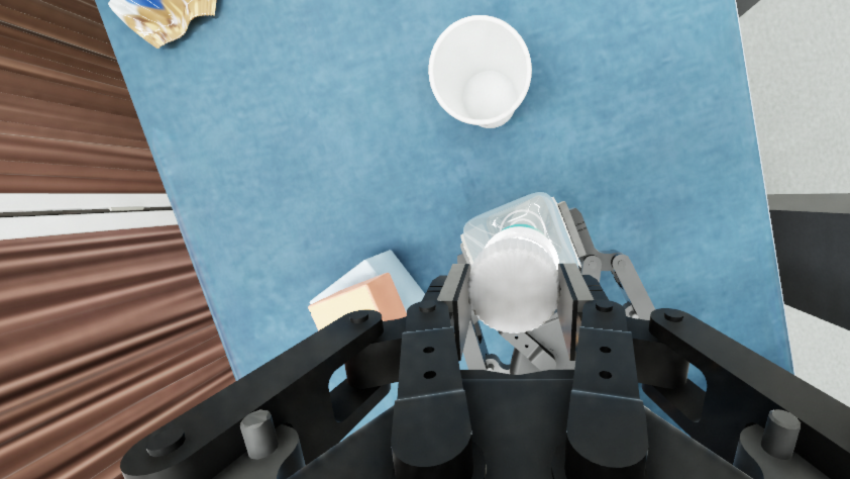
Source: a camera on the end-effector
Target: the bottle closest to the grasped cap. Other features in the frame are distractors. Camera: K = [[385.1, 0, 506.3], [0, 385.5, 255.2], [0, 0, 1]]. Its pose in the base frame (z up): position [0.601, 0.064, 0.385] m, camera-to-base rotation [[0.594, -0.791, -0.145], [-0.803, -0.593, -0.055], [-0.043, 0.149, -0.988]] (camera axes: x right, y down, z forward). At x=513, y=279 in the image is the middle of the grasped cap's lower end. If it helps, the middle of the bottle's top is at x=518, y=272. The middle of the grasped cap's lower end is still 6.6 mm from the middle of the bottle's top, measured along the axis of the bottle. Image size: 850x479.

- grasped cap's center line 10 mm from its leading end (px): x=513, y=289
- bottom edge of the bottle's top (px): x=518, y=306
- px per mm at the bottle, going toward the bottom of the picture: 2.3
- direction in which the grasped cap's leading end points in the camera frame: [0.02, -0.35, 0.94]
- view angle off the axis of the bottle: 11°
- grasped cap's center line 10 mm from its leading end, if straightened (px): x=513, y=284
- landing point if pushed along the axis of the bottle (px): x=514, y=276
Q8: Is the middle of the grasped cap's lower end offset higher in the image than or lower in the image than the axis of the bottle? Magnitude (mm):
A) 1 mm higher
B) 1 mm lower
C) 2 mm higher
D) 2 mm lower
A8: D
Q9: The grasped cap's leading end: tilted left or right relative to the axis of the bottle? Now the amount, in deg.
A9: 1° left
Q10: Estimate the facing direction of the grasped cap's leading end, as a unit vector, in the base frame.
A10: [0.15, 0.14, -0.98]
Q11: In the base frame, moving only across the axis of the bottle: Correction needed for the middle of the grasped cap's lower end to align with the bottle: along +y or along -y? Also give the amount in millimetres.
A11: 1 mm -y
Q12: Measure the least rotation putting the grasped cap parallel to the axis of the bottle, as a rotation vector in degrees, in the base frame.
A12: [-8, 9, 0]
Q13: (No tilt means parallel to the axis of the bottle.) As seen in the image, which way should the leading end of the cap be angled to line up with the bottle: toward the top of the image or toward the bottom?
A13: bottom
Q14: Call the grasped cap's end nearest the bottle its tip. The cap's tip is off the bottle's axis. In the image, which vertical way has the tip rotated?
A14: Up
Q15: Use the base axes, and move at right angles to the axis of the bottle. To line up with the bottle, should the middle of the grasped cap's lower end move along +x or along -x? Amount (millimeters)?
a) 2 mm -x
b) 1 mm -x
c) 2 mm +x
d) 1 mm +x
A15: c
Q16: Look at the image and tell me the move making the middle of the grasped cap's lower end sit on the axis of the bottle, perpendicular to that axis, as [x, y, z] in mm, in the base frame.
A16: [2.4, -0.6, 0.0]
